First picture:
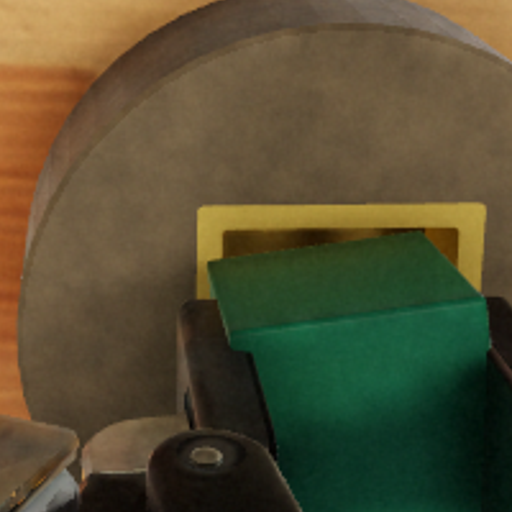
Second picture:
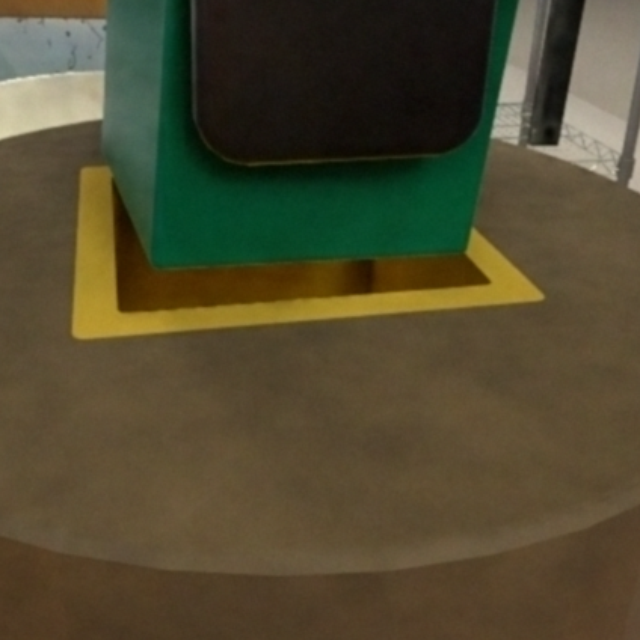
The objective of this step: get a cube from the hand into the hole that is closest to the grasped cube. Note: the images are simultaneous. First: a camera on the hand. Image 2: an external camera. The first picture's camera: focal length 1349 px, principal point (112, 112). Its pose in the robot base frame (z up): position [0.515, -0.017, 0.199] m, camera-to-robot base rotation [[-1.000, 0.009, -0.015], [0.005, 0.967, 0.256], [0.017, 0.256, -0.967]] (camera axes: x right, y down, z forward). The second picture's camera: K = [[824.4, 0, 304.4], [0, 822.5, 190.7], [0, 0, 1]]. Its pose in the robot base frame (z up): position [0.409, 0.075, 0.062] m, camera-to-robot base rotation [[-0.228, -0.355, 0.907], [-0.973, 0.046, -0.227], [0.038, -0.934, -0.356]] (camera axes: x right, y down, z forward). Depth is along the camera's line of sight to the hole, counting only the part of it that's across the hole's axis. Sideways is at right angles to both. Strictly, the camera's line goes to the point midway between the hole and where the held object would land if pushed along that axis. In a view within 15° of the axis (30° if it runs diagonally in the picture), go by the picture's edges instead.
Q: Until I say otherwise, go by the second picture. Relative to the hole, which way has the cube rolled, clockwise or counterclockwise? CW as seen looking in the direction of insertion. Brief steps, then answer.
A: Across its leading end, its midline runs from (121, 203) to (398, 197)
Matched to the hole, that would run from (119, 196) to (405, 204)
So it's rolled about 7° counterclockwise
=> Counterclockwise

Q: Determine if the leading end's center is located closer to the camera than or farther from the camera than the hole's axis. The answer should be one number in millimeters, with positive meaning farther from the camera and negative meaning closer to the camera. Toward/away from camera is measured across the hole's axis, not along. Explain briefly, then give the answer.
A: The second picture: leading end at (269, 200), hole at (277, 223)
The first picture: leading end at (325, 347), hole at (336, 338)
Let g be the gap along the axis, d the offset away from the second picture's camera, and s the offset to the right in the second picture
s ≈ -0.9 mm
In the second picture it looks 2.2 mm out along the axis: 0.92 g + 0.39 d = 2.2
In the first picture it looks -1.9 mm across the axis (right is positive): -0.82 d + 0.57 s = -1.9
Solving: g = 1.7 mm, d = 1.7 mm
=> 1.7

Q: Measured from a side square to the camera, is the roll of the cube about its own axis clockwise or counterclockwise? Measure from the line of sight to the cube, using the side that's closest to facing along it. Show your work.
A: Across its leading end, its midline runs from (121, 203) to (398, 197)
Square to the camera, that would run from (123, 184) to (412, 216)
So it's rolled about 21° counterclockwise
=> Counterclockwise

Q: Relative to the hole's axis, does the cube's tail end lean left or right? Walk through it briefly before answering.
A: Leading end at (269, 200)
10 mm back along its center line: (279, 103)
If it were straight, that would be at (271, 103)
The difference has a component of 8.5 px right
At about 10.43 px/mm, that's 8.5 / 10.43 = 0.8 mm
Its tail end leans asin(0.8 / 10) = 5° that way, so its leading end points left
=> Right

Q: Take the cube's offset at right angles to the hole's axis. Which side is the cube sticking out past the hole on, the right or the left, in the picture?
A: left

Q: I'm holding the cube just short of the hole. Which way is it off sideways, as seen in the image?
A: Left.

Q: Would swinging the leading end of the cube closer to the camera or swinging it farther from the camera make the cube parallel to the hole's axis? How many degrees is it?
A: Farther, 1°

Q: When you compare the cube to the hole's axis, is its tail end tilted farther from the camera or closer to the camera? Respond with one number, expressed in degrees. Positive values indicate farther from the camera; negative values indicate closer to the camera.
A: 1

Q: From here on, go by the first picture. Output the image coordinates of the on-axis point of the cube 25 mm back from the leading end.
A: (364, 422)

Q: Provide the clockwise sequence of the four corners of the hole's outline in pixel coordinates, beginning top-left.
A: (222, 229), (459, 227), (446, 442), (218, 445)

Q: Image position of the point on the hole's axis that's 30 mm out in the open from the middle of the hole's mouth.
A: (383, 447)

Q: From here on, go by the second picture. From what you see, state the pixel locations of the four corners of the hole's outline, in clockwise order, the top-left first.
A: (111, 175), (380, 164), (494, 284), (117, 314)

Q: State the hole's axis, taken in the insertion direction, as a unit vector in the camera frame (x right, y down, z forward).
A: [-0.04, 0.93, 0.36]

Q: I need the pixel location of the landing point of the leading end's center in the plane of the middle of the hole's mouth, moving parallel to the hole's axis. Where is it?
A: (268, 216)

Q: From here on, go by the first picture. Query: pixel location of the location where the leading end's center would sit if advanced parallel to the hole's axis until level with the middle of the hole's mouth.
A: (323, 342)
